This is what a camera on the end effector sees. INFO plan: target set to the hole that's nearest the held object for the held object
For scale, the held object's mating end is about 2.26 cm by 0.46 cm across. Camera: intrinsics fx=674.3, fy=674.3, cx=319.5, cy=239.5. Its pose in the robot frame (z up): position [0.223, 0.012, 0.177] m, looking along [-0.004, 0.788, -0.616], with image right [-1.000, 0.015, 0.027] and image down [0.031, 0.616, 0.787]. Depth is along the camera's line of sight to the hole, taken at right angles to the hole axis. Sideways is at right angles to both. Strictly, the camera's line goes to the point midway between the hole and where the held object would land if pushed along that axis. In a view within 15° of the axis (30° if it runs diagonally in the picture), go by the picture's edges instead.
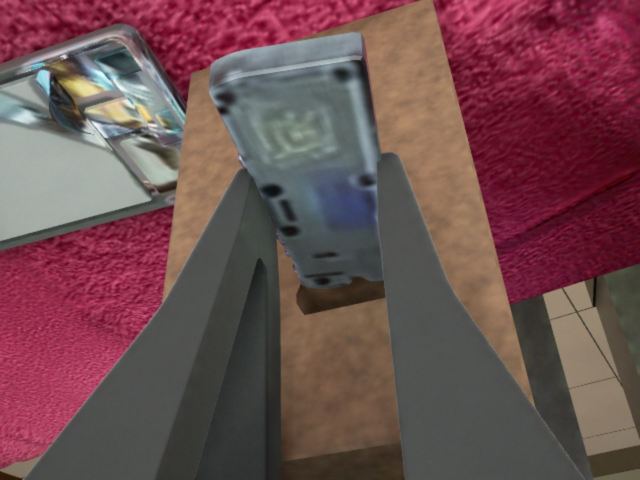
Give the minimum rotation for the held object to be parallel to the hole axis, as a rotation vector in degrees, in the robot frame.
[7, 2, 8]
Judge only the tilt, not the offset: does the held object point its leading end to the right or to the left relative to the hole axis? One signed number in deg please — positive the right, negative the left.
-4.7
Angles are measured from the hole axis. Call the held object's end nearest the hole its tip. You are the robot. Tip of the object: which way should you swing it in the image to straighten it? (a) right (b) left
a
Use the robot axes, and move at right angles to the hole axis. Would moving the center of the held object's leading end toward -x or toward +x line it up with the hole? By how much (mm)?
0.5 mm -x
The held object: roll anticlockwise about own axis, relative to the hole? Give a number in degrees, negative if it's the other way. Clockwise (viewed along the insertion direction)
-3.4
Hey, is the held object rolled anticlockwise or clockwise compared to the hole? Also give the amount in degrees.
3.4 deg clockwise
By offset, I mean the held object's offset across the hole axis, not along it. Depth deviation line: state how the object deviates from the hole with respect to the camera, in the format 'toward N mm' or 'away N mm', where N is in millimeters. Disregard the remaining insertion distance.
away 2.0 mm
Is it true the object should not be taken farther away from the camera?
Yes
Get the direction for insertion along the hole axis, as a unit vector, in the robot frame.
[-0.31, 0.95, 0.00]
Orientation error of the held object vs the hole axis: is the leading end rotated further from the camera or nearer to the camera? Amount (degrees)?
9.8 deg further
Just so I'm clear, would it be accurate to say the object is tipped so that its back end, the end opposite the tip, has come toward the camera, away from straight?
Yes
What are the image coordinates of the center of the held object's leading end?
(351, 277)
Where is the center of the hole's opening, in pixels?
(355, 286)
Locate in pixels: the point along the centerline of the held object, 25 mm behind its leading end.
(331, 217)
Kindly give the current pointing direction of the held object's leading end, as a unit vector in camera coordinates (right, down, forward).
[0.19, 0.49, 0.85]
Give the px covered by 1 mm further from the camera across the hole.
3.8
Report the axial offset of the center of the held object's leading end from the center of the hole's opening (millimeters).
0.8
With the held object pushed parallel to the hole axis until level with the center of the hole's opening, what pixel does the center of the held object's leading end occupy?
(352, 279)
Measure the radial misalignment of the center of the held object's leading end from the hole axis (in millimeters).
2.0
